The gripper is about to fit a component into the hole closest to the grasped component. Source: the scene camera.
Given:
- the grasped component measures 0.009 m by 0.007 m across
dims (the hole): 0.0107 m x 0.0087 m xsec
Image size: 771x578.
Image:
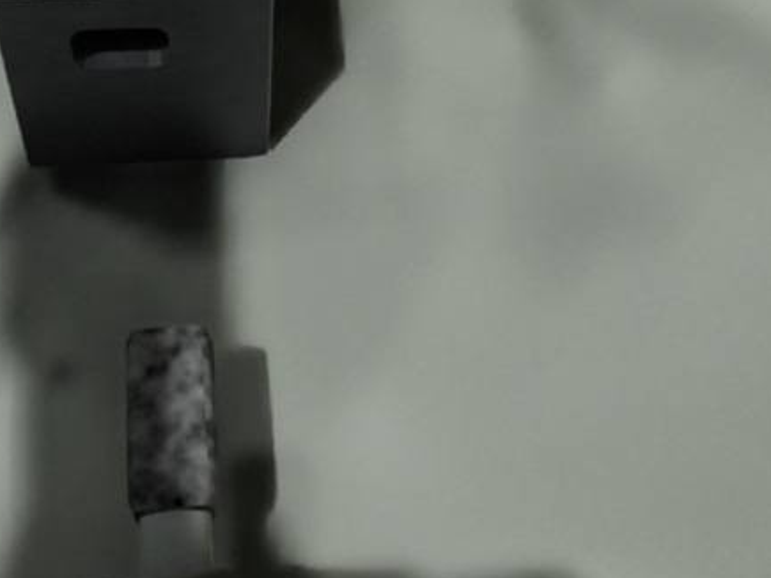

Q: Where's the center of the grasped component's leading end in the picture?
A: (169, 332)
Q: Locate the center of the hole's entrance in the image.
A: (120, 48)
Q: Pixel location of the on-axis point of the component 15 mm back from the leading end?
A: (173, 472)
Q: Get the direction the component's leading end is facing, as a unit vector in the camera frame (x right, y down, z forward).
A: [-0.09, -0.87, 0.49]
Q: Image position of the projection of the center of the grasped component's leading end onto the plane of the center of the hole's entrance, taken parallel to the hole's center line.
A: (163, 76)
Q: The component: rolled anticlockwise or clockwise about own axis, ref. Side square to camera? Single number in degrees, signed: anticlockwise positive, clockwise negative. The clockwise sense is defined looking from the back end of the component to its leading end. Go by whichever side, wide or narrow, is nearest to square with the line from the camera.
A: 5
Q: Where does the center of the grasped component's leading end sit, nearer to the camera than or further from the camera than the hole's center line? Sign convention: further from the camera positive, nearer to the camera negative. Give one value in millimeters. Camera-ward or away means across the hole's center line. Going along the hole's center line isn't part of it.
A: 6.4
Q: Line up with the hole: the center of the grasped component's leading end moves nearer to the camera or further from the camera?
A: nearer
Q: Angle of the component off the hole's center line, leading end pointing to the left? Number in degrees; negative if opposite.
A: 0
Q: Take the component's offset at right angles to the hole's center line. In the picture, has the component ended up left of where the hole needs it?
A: No
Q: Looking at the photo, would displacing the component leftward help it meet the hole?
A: Yes
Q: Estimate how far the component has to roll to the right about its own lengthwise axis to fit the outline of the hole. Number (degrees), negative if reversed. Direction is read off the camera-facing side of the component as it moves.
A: 3
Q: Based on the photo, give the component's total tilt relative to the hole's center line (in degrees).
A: 1
